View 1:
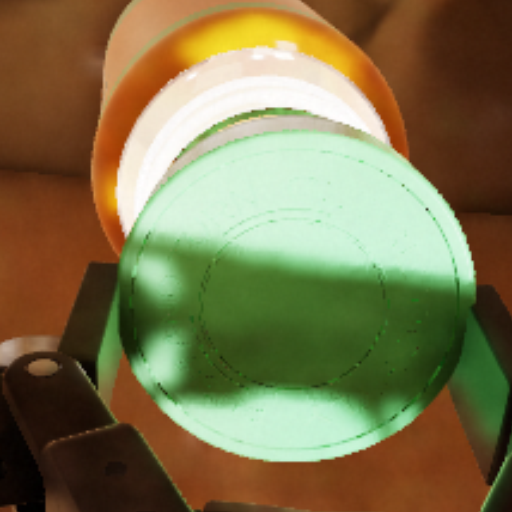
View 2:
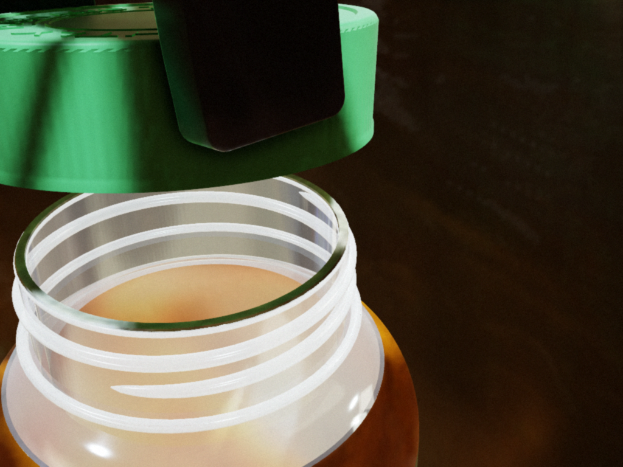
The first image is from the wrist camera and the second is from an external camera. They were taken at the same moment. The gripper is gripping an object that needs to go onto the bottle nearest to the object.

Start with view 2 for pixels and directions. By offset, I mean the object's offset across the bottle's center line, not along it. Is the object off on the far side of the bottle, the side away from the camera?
No

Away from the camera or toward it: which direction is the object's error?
Toward the camera.

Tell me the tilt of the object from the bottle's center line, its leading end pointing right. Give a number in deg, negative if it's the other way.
-1

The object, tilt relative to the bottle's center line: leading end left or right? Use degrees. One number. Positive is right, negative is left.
-1

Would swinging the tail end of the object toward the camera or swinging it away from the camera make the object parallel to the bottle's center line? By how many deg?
Toward, 8°

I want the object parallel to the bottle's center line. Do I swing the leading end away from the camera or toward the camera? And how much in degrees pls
Away, 8°
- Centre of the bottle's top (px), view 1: (274, 234)
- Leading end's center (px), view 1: (288, 273)
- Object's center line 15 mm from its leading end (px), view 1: (292, 300)
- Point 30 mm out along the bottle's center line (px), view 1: (295, 293)
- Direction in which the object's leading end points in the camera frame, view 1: [0.04, -0.32, 0.95]
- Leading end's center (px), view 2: (172, 132)
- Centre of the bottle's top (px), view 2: (186, 227)
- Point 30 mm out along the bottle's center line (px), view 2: (168, 69)
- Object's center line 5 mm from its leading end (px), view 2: (170, 103)
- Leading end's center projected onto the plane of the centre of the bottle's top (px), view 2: (184, 229)
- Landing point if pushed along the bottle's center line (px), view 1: (275, 236)

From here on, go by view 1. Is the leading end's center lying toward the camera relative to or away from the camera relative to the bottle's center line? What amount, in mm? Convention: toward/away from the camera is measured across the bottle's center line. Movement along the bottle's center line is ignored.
Away, 1 mm
